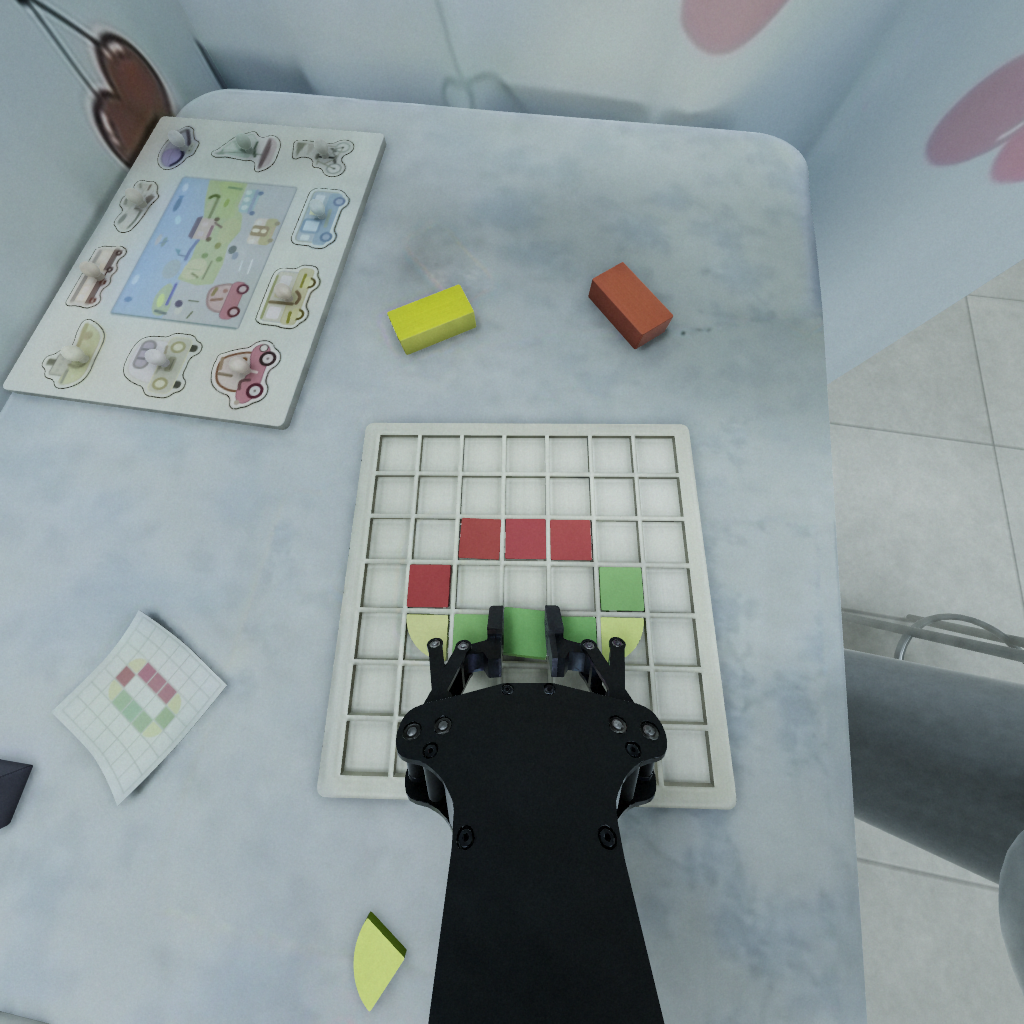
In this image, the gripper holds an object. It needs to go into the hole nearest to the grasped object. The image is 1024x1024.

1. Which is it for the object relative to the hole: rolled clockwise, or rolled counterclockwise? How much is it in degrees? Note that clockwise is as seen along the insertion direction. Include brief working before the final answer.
Across its leading end, its midline runs from (501, 630) to (547, 635)
Matched to the hole, that would run from (501, 632) to (547, 633)
So it's rolled about 5° clockwise
Answer: clockwise, 5°

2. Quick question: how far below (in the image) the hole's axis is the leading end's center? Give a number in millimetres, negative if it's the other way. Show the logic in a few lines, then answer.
Leading end at (524, 633), hole at (525, 638)
Gap along the axis ≈ 9.2 mm
Pushed straight in, it lands at (523, 630)
Its miss has a component of 8.2 px up in the image
Scale that way ≈ 1.79 px/mm
Offset = 8.2 / 1.79 = 4.6 mm
Answer: -4.6

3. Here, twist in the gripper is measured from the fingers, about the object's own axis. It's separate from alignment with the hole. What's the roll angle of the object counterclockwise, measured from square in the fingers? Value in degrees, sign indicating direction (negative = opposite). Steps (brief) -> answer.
Across its leading end, its midline runs from (501, 630) to (547, 635)
Square in the fingers, that would run from (501, 633) to (546, 633)
So it's rolled about 7° clockwise
Answer: -7

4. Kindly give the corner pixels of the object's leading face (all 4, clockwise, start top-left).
(504, 609), (547, 613), (545, 660), (498, 654)

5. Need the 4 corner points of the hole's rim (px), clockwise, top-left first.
(502, 614), (547, 615), (547, 663), (501, 662)

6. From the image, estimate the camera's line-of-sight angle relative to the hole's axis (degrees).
10°

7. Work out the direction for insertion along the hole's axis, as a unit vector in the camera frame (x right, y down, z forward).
[0.02, 0.22, 0.97]

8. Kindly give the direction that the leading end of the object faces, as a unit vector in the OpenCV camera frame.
[0.01, 0.67, 0.74]

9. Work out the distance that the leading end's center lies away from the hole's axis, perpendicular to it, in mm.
4.6 mm

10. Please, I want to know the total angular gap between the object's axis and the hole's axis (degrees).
29°
